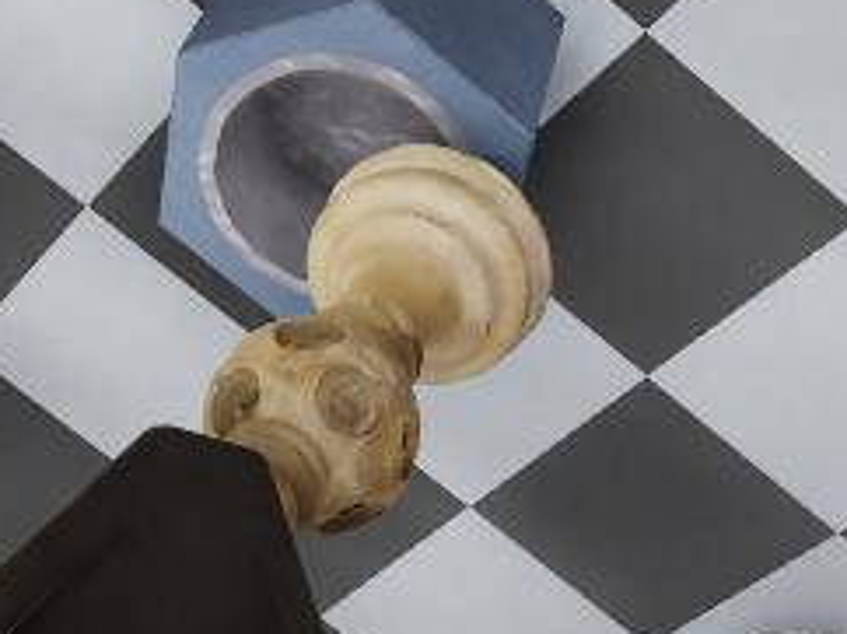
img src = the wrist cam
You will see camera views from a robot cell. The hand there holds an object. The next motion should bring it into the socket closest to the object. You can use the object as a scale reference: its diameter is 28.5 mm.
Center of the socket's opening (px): [335, 184]
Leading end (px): [436, 255]
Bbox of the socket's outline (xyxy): [213, 69, 462, 288]
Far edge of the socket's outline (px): [302, 281]
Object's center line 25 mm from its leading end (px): [363, 347]
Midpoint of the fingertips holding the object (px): [168, 473]
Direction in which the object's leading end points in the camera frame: [0.43, -0.42, 0.80]
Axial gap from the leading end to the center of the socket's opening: 6.7 mm
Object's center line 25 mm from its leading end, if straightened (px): [396, 380]
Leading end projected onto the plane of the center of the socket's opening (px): [445, 226]
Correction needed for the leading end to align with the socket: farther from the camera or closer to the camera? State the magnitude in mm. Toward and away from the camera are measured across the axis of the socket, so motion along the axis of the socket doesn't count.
0.3 mm closer
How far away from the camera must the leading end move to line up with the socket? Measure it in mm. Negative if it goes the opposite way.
-0.3
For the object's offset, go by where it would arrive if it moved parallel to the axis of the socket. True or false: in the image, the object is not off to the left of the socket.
True
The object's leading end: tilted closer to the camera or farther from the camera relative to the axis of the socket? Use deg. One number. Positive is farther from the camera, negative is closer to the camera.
5
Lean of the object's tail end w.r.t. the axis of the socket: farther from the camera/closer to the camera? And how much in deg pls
5 deg closer
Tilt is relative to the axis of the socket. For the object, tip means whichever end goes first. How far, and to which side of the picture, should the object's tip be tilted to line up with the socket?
11° to the left
